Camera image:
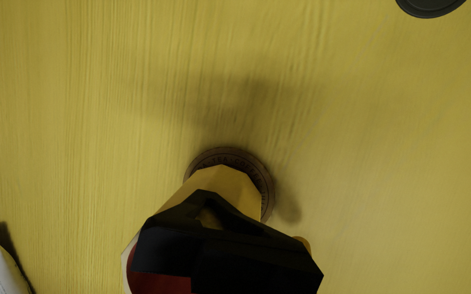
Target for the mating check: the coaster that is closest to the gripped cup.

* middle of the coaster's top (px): (226, 194)
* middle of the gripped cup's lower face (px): (221, 202)
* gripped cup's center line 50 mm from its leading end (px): (208, 231)
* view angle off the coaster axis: 27°
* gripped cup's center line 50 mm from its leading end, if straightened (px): (204, 229)
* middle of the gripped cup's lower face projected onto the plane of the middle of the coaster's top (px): (223, 199)
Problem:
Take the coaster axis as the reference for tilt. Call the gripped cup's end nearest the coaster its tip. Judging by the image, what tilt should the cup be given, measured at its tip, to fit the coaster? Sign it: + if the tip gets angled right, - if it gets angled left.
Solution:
4°
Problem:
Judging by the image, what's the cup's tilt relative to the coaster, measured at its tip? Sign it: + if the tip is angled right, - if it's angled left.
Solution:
-4°
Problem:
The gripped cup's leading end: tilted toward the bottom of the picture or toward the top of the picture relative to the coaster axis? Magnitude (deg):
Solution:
up, 2°
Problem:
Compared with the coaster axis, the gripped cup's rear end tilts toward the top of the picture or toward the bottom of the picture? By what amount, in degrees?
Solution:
down, 2°
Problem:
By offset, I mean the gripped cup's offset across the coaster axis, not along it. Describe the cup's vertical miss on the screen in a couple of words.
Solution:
Too far down
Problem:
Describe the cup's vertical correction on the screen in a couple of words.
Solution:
Move it up
